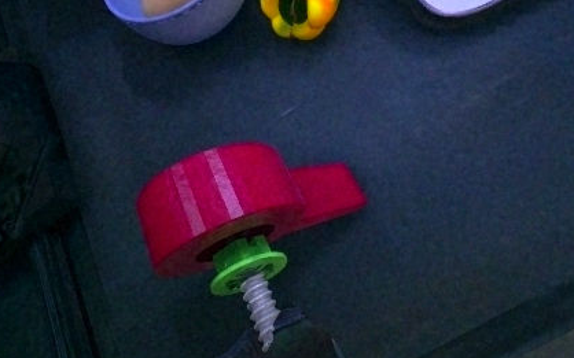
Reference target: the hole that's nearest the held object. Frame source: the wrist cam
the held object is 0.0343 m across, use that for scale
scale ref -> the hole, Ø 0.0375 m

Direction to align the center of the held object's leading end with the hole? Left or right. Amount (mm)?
Left, 1 mm
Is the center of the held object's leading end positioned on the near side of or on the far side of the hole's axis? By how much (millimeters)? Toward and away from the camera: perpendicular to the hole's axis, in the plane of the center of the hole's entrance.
Can't tell exactly from this view: somewhere between 2 mm to the near side and 10 mm to the far side. A closer look or another angle would help.
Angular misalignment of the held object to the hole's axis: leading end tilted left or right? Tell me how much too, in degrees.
Right, 1°
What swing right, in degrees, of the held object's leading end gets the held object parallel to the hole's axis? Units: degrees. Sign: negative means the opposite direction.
-1
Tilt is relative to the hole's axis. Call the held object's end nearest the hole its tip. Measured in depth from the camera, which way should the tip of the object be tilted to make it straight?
Toward the camera
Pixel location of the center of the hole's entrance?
[236, 244]
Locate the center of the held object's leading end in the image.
[240, 250]
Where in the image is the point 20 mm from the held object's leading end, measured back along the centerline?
[257, 292]
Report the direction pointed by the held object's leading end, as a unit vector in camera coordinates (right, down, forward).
[-0.39, -0.77, 0.50]
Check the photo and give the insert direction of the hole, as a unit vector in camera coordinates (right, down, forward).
[-0.40, -0.85, 0.34]
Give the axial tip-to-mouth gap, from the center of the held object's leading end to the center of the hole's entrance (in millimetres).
3 mm
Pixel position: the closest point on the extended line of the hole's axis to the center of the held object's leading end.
[239, 250]
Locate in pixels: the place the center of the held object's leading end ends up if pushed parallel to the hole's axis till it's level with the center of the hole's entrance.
[238, 244]
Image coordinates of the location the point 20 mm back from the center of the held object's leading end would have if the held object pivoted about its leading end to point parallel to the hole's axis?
[258, 293]
